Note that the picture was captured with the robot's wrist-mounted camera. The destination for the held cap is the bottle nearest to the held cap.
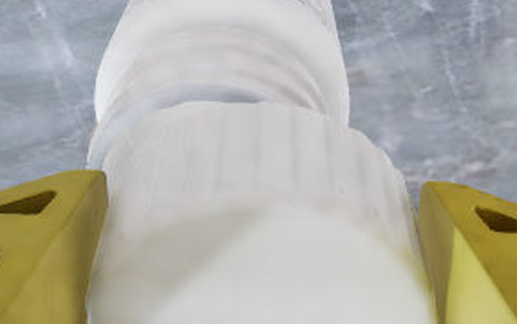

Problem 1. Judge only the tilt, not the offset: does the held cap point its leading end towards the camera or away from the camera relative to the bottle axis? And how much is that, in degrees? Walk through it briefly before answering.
If it were straight, the held cap would be seen about 43° from end-on
It's seen about 48° from end-on
Its back end leans 48 - 43 = 5° away from the camera, so its leading end points towards the camera
Final answer: 5 deg towards
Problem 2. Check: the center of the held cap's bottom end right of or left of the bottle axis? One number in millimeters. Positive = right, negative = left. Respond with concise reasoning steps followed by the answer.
Leading end at [260, 226], bottle at [209, 198]
Gap along the axis ≈ 2.2 mm
Pushed straight on, it lands at [260, 214]
Its miss has a component of 52.2 px right
Scale that way ≈ 7.14 px/mm
Offset = 52.2 / 7.14 = 7.3 mm
Final answer: +7.3
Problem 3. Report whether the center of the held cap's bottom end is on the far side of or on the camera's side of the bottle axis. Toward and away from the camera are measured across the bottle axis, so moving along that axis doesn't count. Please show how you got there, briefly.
Leading end at [260, 226], bottle at [209, 198]
Gap along the axis ≈ 2.2 mm
Pushed straight on, it lands at [260, 214]
Its miss has a component of 11.2 px away from the camera
Scale that way ≈ 5.9 px/mm
Offset = 11.2 / 5.9 = 1.9 mm
Final answer: far side
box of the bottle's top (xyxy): [83, 85, 336, 299]
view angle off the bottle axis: 42 deg
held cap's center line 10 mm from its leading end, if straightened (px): [259, 289]
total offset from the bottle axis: 7.6 mm
